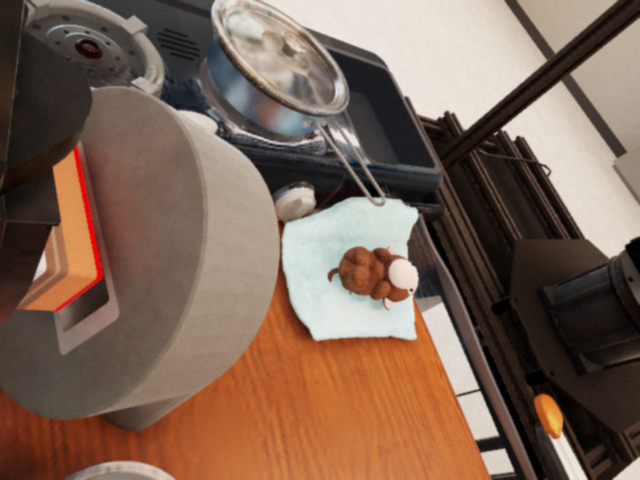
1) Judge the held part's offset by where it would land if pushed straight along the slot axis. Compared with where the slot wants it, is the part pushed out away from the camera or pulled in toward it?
Pulled in
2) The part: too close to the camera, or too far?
Too close
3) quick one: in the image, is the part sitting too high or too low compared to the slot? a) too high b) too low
a
